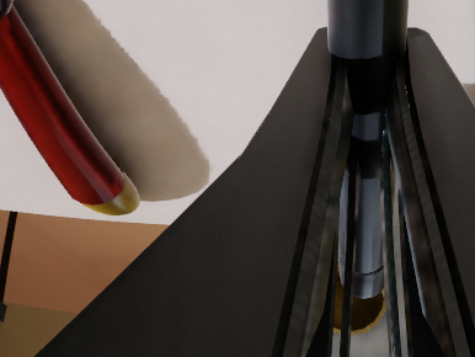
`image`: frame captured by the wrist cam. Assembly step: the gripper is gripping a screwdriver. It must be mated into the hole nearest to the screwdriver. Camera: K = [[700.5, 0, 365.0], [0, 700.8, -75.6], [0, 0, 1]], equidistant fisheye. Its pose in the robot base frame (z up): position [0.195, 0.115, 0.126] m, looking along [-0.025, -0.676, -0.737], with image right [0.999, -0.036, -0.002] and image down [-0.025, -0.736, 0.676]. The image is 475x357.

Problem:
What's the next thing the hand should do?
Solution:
Tilt the screwdriver's rear end 5° to the left and 4° toward the viewer, pivoting on its leading end. Shift the screwdriver 0.39 cm to the left and 0.17 cm toward the viewer. Then guide it straight in.

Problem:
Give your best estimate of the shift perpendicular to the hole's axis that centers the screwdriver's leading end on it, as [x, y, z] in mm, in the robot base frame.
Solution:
[-3.4, -0.1, 2.5]

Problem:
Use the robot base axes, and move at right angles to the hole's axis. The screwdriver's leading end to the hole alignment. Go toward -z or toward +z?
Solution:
+z

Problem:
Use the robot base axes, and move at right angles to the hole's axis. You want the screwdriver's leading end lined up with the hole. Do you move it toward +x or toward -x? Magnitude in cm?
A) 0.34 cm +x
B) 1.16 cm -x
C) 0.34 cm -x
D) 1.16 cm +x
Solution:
C

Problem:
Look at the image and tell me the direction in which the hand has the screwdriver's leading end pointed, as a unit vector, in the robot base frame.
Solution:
[-0.04, -1.00, 0.09]
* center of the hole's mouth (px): (349, 296)
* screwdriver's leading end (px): (363, 276)
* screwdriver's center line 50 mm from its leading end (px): (365, 143)
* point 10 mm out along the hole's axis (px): (345, 282)
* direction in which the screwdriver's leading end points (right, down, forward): [-0.01, 0.79, 0.61]
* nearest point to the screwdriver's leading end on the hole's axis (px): (347, 287)
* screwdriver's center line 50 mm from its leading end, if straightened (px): (344, 168)
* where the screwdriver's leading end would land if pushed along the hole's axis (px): (365, 285)
